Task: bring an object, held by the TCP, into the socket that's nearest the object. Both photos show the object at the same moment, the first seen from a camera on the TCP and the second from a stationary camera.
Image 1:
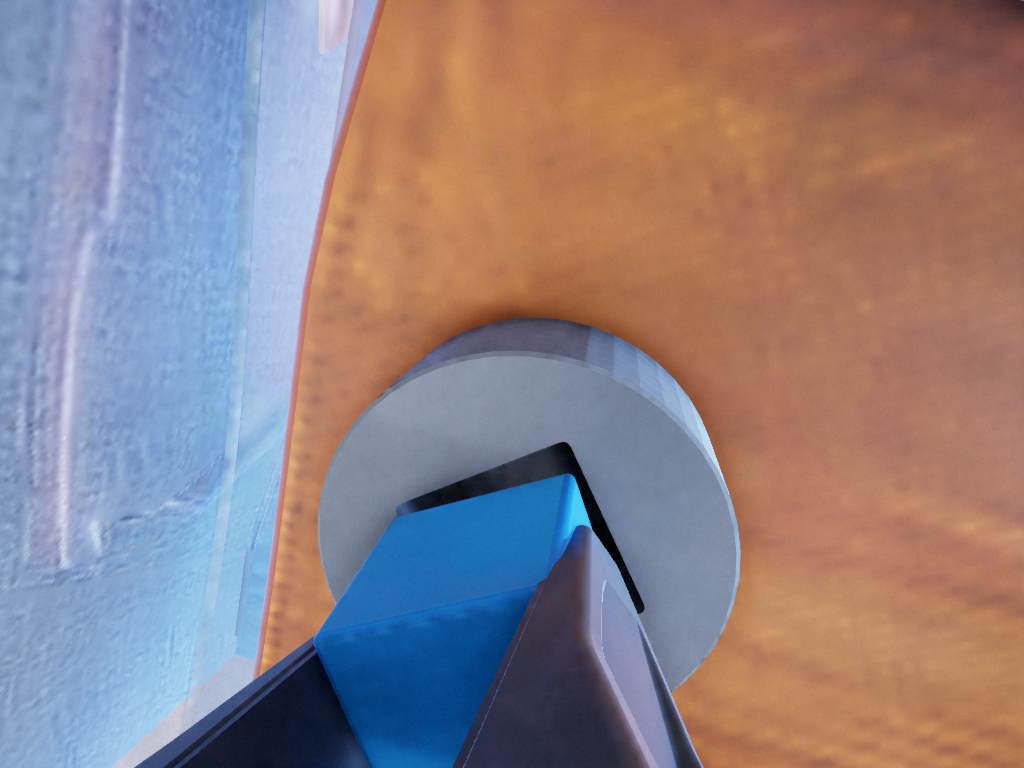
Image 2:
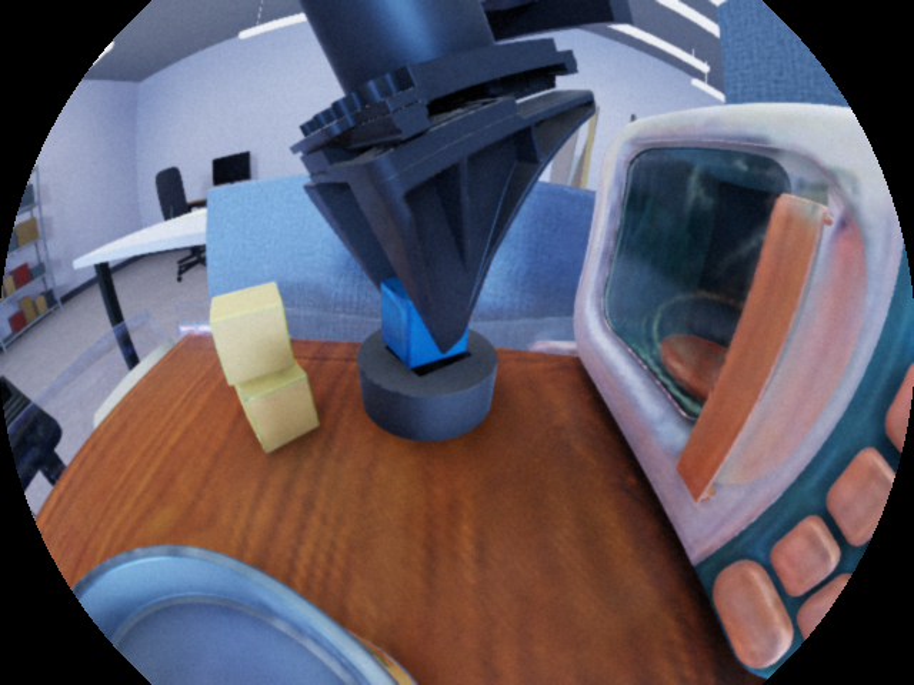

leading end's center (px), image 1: (511, 580)
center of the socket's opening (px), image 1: (519, 559)
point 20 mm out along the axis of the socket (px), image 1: (497, 641)
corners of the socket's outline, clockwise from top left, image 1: (392, 506), (567, 439), (647, 612), (476, 665)
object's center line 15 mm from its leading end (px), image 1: (494, 644)
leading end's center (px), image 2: (422, 345)
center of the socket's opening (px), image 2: (427, 350)
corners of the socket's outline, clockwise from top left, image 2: (383, 346), (434, 329), (473, 354), (419, 377)
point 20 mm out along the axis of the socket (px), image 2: (428, 311)
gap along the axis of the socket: 2.6 mm
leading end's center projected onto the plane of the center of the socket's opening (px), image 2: (422, 350)
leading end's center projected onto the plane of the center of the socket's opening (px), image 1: (514, 571)

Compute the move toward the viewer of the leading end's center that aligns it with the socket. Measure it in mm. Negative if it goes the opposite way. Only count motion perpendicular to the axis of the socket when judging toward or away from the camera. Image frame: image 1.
2.3

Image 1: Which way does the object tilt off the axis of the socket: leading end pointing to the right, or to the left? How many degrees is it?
0°

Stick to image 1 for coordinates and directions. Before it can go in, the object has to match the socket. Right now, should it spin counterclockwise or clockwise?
counterclockwise

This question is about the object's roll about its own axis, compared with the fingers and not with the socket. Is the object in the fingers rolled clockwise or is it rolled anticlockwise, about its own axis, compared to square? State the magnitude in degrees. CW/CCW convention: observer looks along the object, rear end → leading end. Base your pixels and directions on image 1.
5° clockwise
